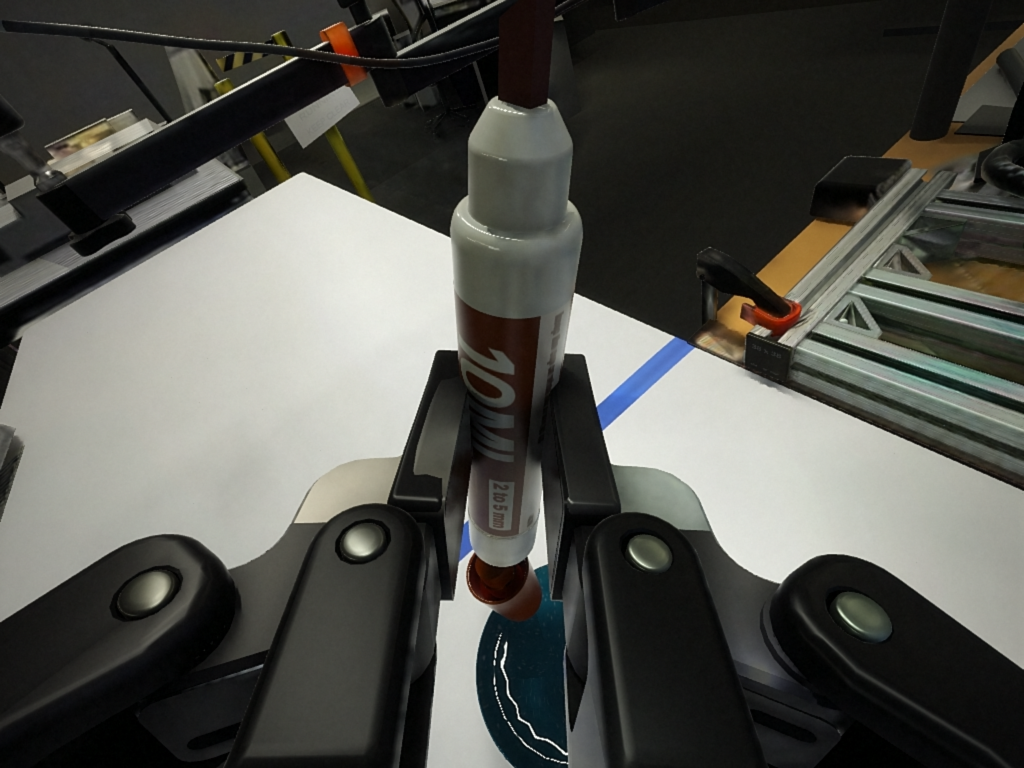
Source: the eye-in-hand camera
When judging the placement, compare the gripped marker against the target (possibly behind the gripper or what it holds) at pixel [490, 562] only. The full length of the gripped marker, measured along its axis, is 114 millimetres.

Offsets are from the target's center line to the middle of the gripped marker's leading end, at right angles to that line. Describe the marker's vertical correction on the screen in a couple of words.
Move it down
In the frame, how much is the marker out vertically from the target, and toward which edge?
5 mm, toward the top edge
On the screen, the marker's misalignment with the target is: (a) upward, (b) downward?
(a) upward
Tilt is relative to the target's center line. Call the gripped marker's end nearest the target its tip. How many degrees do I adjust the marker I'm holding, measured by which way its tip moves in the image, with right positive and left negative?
19°
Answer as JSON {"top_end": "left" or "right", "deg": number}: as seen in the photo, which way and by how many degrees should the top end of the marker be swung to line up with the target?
{"top_end": "left", "deg": 19}
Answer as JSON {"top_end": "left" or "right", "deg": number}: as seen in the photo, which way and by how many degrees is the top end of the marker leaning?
{"top_end": "right", "deg": 19}
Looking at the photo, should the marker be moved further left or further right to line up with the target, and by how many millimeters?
Further left, 5 mm
